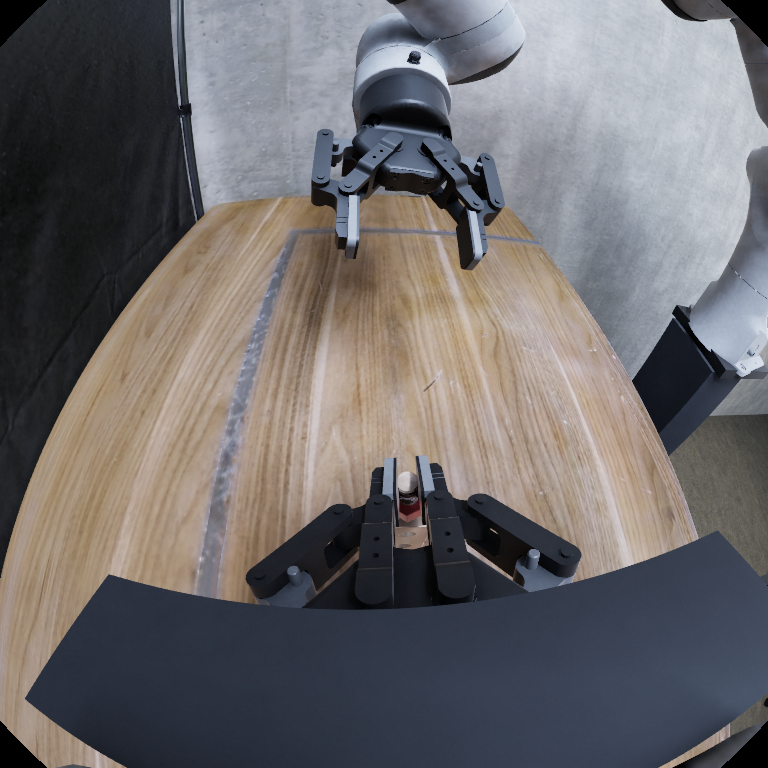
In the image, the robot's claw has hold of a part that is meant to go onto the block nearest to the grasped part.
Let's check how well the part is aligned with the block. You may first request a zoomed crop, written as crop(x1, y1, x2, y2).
crop(360, 460, 460, 560)
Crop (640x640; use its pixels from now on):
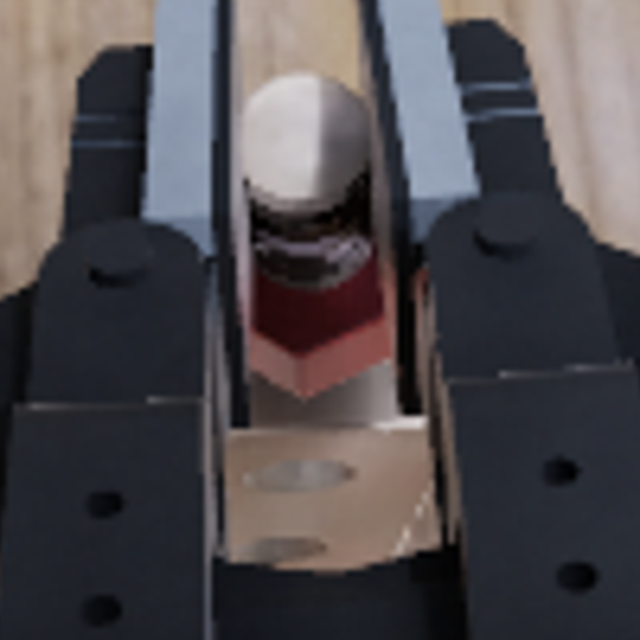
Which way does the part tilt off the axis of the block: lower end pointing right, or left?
Right
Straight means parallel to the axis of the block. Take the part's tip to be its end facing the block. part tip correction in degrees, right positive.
-7
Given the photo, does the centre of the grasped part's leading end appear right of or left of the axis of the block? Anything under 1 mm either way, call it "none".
none
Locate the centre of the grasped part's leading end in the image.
[311, 280]
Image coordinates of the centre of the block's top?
[305, 291]
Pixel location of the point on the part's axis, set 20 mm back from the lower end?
[306, 197]
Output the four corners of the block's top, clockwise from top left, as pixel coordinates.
[149, 160], [439, 151], [468, 424], [159, 437]
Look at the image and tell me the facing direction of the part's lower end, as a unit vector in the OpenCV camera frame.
[0.08, 0.67, 0.74]
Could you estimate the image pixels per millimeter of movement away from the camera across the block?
9.2
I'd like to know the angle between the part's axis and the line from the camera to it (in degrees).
22
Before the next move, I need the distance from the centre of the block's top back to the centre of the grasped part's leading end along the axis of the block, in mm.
4.0
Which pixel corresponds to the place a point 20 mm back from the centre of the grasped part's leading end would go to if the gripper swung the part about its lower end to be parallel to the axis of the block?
[333, 199]
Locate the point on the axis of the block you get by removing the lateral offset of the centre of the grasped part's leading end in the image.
[309, 276]
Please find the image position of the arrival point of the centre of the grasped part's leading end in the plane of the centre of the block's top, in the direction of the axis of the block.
[307, 295]
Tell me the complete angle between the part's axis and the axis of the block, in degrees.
7
